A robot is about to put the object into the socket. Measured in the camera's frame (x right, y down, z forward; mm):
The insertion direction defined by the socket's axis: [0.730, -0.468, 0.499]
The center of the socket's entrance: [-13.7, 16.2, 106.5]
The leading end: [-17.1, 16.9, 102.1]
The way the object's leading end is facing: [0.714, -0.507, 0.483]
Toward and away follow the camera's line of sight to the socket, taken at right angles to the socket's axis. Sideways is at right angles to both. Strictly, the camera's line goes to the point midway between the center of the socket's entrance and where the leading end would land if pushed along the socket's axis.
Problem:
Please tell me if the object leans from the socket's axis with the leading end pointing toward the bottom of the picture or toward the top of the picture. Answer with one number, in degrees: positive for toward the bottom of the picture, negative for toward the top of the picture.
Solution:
-2

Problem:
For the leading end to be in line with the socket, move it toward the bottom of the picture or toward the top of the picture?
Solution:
down

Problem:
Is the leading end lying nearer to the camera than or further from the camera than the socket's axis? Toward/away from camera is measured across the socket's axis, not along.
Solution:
nearer

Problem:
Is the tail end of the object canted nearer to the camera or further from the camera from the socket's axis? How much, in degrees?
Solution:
further, 1°
